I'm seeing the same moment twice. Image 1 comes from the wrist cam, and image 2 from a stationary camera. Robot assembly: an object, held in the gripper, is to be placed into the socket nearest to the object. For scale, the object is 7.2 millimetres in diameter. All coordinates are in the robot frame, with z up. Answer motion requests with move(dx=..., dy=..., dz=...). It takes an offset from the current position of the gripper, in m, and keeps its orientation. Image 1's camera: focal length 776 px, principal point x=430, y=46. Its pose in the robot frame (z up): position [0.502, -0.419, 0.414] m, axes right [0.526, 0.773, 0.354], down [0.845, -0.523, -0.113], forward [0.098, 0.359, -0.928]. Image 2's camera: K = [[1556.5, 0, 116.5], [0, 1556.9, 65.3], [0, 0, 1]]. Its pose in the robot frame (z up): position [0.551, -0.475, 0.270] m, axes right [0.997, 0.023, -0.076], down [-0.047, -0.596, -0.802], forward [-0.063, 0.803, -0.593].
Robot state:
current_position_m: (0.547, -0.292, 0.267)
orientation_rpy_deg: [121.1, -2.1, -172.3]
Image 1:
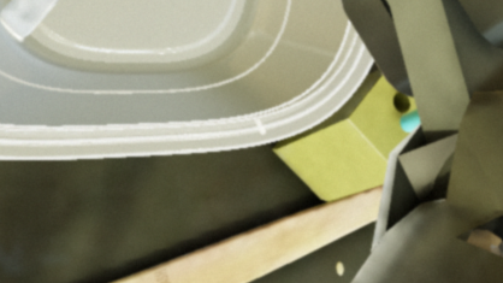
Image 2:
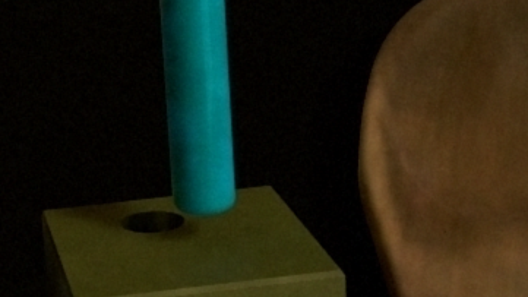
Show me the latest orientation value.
[121.1, -2.1, -172.3]
